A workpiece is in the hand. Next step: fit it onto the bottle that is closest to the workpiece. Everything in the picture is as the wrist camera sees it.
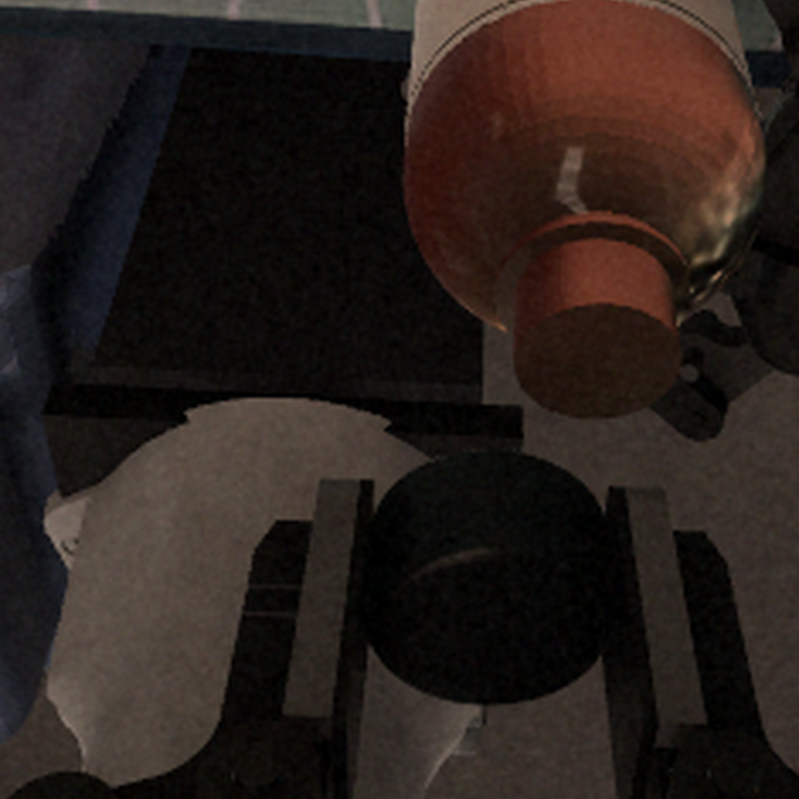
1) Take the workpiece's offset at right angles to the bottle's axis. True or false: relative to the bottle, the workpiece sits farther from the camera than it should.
False
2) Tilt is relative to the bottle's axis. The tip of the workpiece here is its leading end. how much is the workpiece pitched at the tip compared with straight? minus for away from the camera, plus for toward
-7°
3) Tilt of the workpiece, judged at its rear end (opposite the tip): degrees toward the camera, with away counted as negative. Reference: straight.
7°
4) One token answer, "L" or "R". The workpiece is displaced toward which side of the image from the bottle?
L
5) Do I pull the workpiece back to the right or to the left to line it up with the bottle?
right
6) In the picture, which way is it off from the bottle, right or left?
left
